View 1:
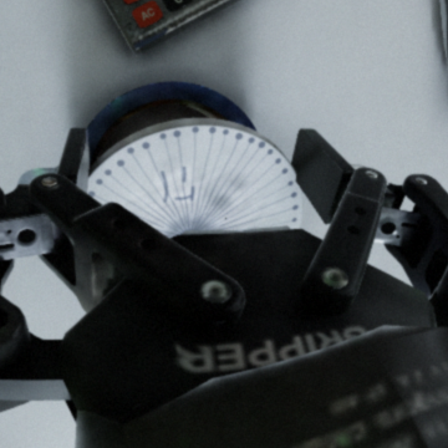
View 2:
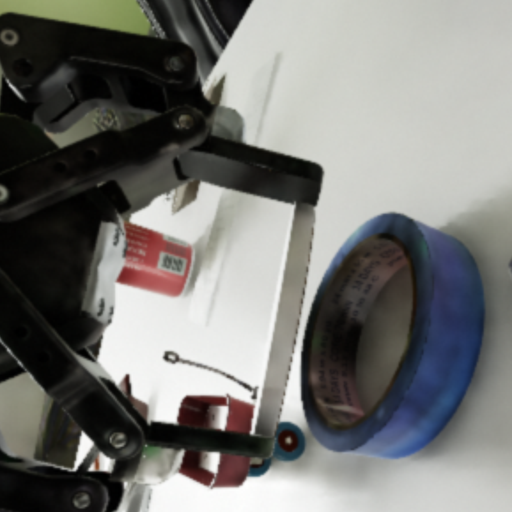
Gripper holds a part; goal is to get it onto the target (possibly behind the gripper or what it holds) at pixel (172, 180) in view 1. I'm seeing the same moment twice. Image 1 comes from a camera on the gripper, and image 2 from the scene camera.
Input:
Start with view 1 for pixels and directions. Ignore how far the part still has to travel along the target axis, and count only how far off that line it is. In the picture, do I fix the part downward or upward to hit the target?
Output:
Fix it upward in the picture.
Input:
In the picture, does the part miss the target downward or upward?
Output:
It misses downward in the picture.
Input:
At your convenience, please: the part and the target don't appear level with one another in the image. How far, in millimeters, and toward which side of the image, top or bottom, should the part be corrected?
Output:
Toward the top, 16 mm
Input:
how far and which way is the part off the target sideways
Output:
4 mm right
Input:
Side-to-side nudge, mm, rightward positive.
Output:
-4 mm
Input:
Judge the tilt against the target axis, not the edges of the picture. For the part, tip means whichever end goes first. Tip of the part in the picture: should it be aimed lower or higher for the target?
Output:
lower
